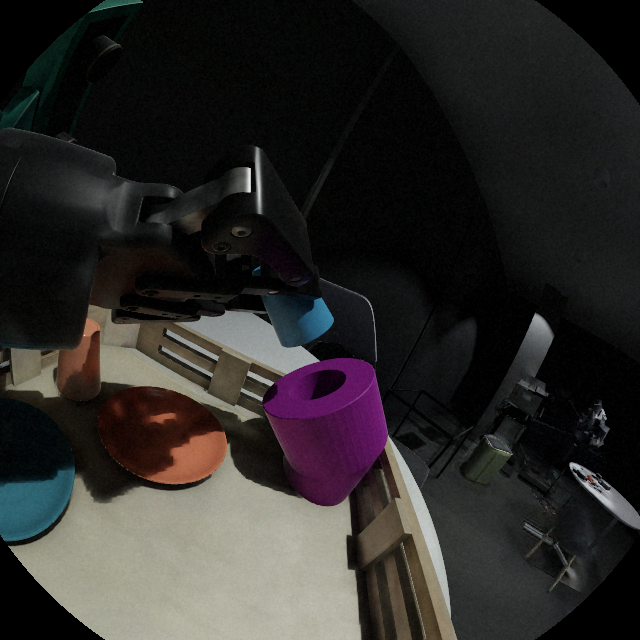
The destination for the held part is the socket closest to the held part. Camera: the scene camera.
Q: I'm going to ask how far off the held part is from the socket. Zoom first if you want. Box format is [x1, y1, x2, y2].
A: [250, 260, 440, 450]
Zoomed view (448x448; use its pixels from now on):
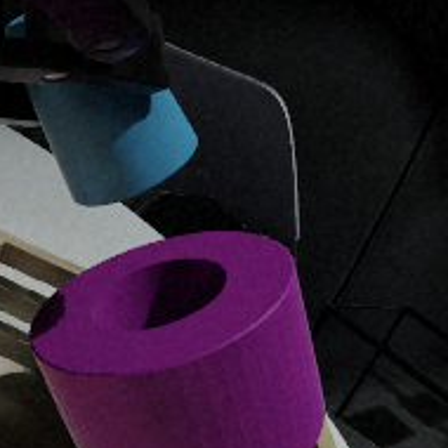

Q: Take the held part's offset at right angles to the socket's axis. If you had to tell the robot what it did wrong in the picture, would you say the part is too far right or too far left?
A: I'd say it's too far right.

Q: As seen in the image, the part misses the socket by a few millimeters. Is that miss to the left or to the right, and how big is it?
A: To the right, 5 mm

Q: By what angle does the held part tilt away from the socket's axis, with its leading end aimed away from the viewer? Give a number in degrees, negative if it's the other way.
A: 6.5

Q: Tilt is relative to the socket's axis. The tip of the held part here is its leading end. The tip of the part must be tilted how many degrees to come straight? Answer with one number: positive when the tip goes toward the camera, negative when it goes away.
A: +6.5°

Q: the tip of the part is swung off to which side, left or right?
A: right

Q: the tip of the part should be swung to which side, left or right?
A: left

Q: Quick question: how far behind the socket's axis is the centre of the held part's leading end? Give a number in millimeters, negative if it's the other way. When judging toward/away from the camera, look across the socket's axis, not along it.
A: 4

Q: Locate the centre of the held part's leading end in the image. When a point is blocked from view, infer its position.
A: (134, 167)

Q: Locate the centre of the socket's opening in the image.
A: (158, 291)

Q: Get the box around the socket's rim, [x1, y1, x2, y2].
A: [91, 258, 226, 331]

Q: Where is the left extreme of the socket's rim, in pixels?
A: (91, 312)

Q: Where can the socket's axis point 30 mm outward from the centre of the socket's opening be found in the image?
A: (129, 203)

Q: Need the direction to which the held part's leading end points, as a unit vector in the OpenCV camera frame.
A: [0.41, 0.85, 0.34]

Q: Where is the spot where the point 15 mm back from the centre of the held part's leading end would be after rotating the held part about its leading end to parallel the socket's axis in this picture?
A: (119, 119)

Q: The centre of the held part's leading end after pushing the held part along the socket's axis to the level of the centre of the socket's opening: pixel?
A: (170, 282)

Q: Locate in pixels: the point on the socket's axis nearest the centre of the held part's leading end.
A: (120, 175)
